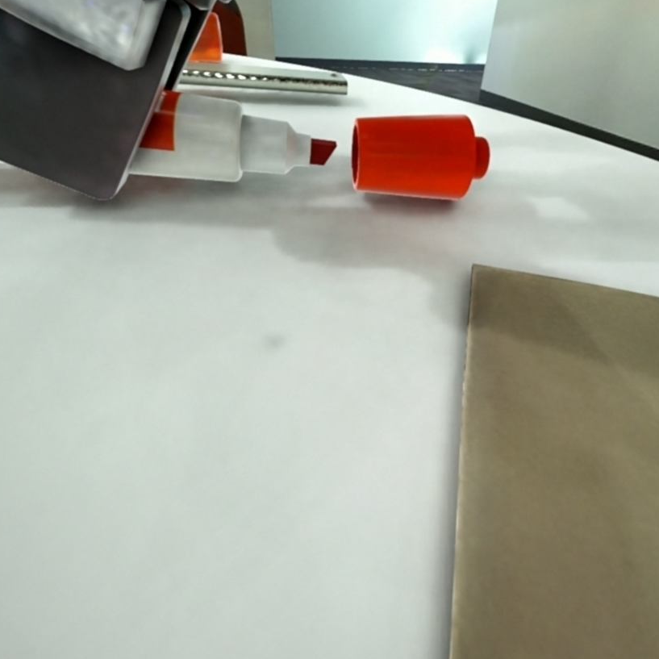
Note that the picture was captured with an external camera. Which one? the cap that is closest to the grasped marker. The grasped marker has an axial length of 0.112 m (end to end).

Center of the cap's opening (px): [355, 154]
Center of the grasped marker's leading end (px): [335, 150]
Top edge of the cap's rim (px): [355, 124]
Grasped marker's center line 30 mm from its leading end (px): [188, 132]
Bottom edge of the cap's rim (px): [354, 184]
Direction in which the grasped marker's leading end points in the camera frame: [0.96, 0.05, 0.27]
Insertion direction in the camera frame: [0.98, -0.02, 0.20]
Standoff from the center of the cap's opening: 3.5 mm
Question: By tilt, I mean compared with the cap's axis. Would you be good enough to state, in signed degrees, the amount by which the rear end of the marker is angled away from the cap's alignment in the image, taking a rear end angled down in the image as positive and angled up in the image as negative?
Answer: -5°
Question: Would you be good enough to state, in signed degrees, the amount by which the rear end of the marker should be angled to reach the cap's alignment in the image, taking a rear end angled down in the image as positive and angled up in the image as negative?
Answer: +5°
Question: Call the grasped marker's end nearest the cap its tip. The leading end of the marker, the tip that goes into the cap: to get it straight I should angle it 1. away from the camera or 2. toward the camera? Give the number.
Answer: 2
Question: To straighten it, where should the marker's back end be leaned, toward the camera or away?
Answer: It should be leaned away from the camera.
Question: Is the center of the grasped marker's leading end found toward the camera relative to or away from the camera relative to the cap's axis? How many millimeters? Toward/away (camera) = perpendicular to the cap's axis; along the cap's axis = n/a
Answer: Away, 7.2 mm
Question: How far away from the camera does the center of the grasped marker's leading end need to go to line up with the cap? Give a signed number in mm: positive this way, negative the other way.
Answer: -7.2
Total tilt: 5 degrees
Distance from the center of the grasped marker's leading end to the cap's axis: 7.2 mm
